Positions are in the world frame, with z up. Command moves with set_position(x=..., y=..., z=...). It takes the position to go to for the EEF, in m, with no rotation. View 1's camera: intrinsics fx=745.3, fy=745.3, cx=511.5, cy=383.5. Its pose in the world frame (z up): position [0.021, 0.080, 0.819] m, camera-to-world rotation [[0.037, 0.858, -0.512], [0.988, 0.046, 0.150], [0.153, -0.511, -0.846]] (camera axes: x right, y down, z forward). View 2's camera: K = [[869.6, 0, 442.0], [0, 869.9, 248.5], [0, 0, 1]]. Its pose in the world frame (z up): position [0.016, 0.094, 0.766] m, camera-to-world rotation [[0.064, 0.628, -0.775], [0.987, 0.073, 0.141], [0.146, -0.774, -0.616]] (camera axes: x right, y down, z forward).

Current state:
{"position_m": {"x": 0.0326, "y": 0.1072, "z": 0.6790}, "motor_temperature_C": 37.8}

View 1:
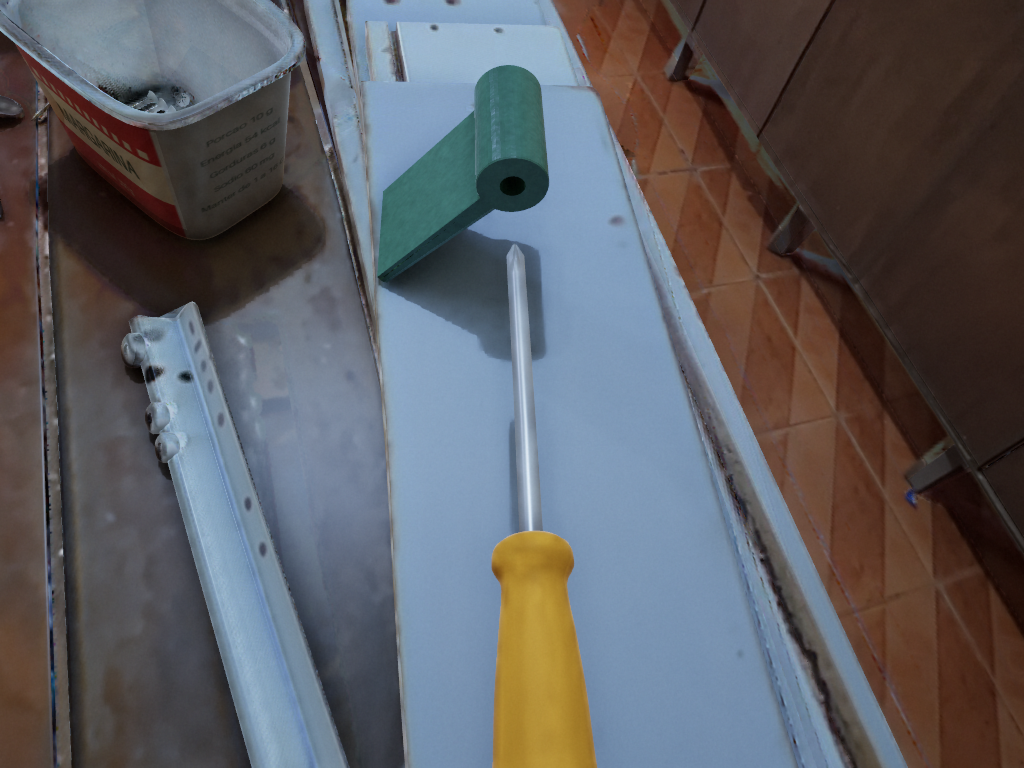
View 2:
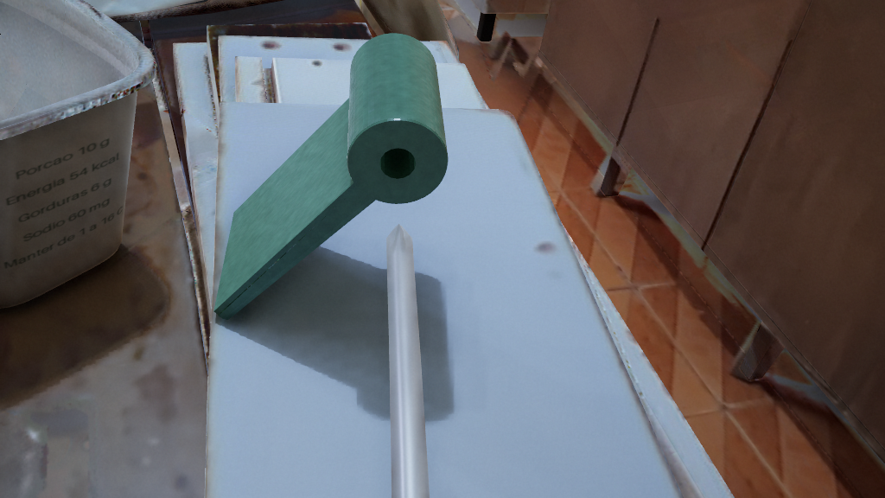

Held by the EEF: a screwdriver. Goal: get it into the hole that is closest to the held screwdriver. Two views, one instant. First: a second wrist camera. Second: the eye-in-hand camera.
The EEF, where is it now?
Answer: {"x": 0.0326, "y": 0.1072, "z": 0.6790}
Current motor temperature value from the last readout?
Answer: 37.8 C
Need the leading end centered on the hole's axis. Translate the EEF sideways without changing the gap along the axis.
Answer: set_position(x=0.0326, y=0.1078, z=0.6774)
